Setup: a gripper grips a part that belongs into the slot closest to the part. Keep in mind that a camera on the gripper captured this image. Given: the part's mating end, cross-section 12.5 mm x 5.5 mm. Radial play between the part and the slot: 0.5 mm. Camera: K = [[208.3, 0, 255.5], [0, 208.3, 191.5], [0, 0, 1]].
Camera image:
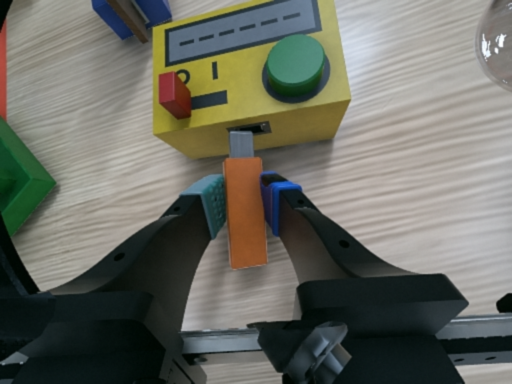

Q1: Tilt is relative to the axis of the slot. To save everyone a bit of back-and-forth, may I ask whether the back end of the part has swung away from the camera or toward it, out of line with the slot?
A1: Away
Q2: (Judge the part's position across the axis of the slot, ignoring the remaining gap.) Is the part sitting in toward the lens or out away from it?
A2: in
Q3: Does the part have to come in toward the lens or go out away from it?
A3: out
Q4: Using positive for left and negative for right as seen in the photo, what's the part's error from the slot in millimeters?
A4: +5.3 mm
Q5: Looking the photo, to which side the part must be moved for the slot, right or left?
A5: Right
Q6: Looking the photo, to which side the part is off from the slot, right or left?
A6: Left
